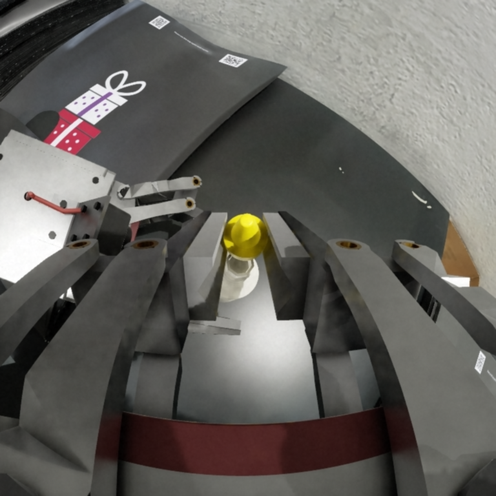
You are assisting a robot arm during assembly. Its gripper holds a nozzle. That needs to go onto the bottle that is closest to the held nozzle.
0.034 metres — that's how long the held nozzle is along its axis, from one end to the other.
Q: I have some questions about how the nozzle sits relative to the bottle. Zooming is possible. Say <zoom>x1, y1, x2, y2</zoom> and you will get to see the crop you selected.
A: <zoom>190, 220, 300, 330</zoom>
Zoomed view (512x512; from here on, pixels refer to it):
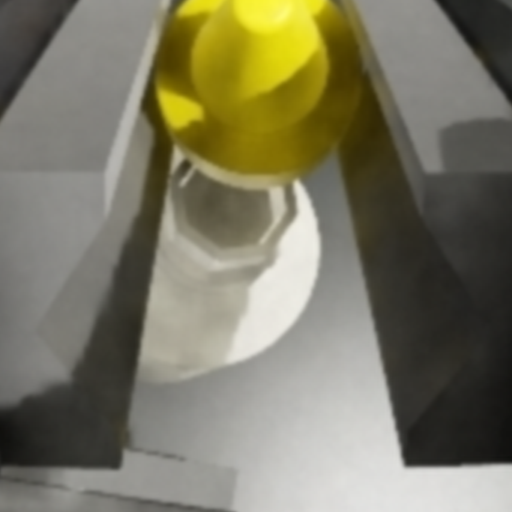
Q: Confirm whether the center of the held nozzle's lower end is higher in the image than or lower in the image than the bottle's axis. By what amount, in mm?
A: 8.1 mm higher
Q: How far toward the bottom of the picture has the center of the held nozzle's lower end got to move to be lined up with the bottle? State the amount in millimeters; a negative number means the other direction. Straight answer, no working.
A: 8.1
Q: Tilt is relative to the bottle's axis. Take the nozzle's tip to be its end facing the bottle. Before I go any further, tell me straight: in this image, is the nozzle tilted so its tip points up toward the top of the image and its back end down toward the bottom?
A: Yes
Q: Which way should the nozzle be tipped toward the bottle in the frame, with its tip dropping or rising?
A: dropping
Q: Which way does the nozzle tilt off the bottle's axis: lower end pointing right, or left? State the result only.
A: right
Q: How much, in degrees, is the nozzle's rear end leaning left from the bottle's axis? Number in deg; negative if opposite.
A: 8.0
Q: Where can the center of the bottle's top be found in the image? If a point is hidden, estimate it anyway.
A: (233, 196)
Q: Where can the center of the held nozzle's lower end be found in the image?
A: (256, 95)
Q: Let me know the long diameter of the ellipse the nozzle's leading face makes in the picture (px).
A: 190
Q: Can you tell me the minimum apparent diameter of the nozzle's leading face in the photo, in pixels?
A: 186
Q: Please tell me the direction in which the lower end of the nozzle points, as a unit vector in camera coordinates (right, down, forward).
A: [-0.03, 0.18, 0.98]
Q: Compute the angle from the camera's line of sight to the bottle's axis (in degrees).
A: 13.2
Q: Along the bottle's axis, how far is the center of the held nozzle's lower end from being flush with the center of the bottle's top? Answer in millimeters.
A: Can't tell exactly from nearly end-on: roughly 9 to 23 mm. A look from the side would settle it.
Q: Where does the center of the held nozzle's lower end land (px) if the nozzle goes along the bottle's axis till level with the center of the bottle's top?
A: (237, 127)
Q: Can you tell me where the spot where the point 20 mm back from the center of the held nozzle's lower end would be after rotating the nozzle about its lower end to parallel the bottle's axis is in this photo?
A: (292, 34)
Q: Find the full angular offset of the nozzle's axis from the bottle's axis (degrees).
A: 8.6
